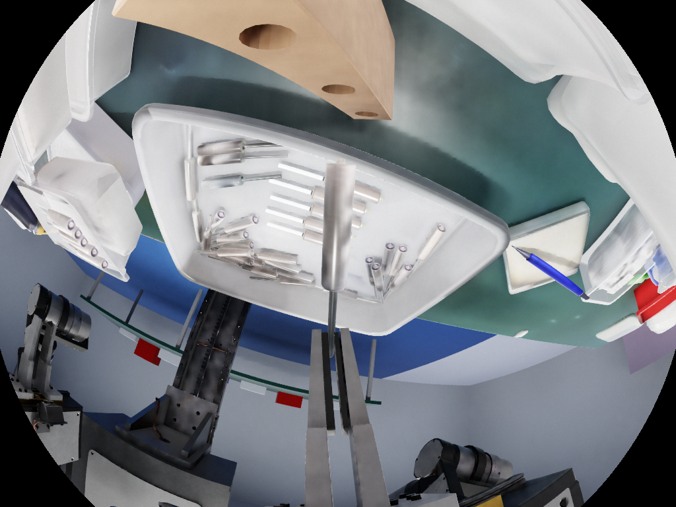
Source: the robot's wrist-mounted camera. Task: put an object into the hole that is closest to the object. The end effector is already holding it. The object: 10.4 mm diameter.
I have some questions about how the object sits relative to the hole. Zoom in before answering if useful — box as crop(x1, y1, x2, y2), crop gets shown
crop(180, 30, 450, 300)
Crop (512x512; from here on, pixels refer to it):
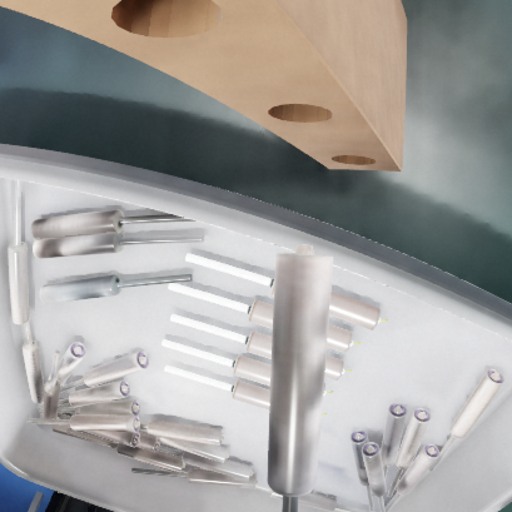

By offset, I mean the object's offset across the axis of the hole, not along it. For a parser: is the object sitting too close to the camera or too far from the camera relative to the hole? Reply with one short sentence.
It is too far from the camera.

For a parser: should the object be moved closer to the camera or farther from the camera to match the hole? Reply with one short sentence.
It should be moved closer to the camera.
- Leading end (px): (305,244)
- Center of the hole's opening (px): (300,113)
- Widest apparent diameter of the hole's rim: 65 px
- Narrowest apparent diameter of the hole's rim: 18 px
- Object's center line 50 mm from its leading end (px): (291,487)
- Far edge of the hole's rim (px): (300,122)
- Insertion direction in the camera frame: [0.05, -0.93, -0.36]
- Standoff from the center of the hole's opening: 2.4 cm
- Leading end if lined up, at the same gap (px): (293,242)
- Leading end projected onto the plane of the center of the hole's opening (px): (312,121)
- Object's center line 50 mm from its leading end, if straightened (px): (291,489)
